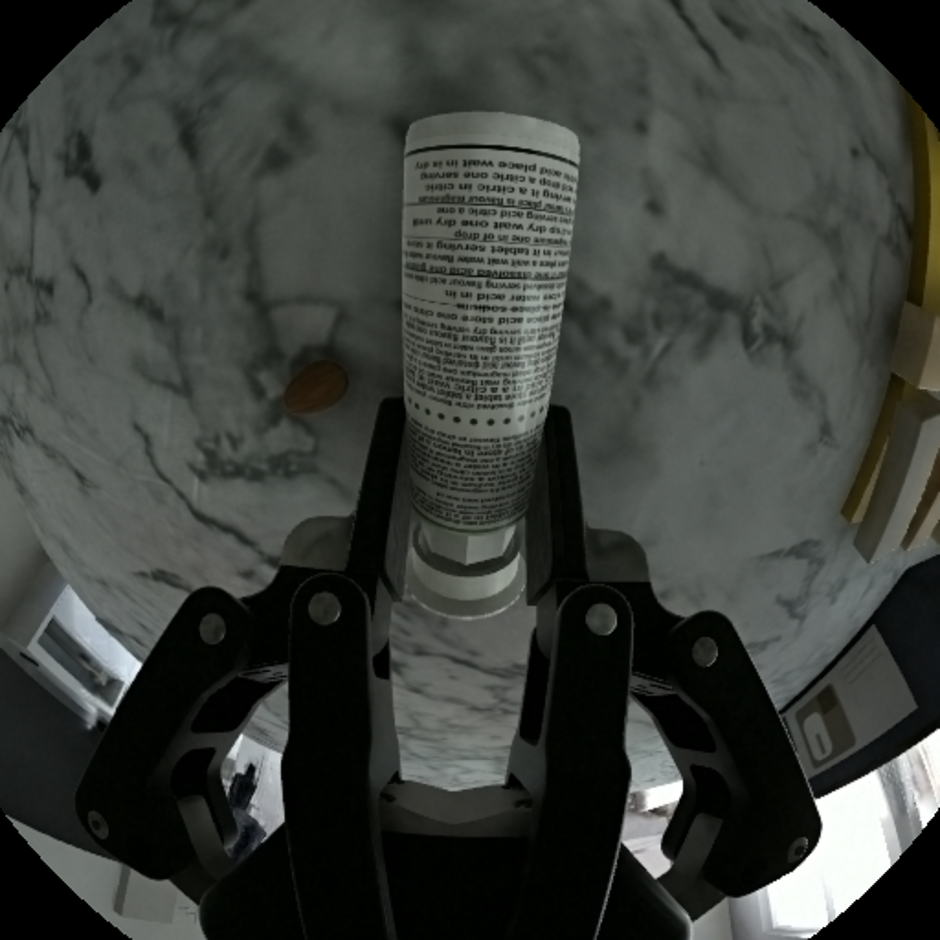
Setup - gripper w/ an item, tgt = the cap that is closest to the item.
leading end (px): (467, 529)
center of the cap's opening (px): (466, 537)
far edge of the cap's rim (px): (468, 508)
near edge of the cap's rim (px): (464, 572)
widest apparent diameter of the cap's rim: 94 px
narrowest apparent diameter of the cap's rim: 63 px
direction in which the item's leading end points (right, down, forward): [-0.05, 0.81, 0.59]
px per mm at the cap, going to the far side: 2.5
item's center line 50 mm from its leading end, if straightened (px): (478, 329)
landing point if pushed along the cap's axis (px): (467, 541)

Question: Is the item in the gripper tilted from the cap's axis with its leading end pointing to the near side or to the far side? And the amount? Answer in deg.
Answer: far side, 4°

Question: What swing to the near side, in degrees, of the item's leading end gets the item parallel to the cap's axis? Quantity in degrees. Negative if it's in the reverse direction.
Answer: 4

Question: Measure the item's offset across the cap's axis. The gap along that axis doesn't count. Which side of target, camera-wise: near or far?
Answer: Near.

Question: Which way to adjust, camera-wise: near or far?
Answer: Far.
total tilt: 4°
